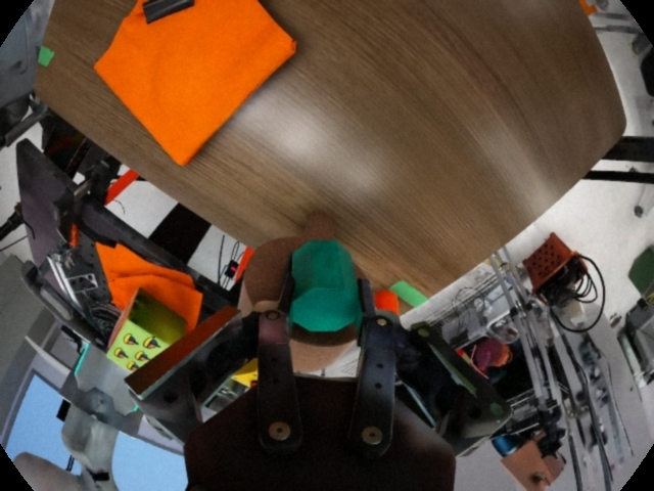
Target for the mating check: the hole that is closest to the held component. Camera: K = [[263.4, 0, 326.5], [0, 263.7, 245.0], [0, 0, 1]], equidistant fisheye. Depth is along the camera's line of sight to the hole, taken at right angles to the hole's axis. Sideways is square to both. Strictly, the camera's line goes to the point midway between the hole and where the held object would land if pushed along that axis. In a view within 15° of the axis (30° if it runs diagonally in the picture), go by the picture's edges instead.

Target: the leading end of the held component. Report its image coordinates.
(321, 305)

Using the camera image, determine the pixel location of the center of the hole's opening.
(314, 283)

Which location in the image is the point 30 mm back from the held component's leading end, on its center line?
(325, 271)

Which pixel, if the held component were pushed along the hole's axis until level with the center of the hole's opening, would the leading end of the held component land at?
(319, 308)

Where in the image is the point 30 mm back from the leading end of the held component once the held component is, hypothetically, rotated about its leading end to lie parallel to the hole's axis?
(339, 275)

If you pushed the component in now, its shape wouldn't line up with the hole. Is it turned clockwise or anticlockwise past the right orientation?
It's turned anticlockwise past it.

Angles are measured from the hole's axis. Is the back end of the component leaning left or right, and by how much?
Left, 15.1°

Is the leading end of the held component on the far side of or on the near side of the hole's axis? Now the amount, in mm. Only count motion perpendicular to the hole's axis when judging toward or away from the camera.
near side, 18.3 mm

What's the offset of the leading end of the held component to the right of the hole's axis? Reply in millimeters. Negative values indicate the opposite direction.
11.4

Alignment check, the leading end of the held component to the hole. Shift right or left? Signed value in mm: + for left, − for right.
11.4
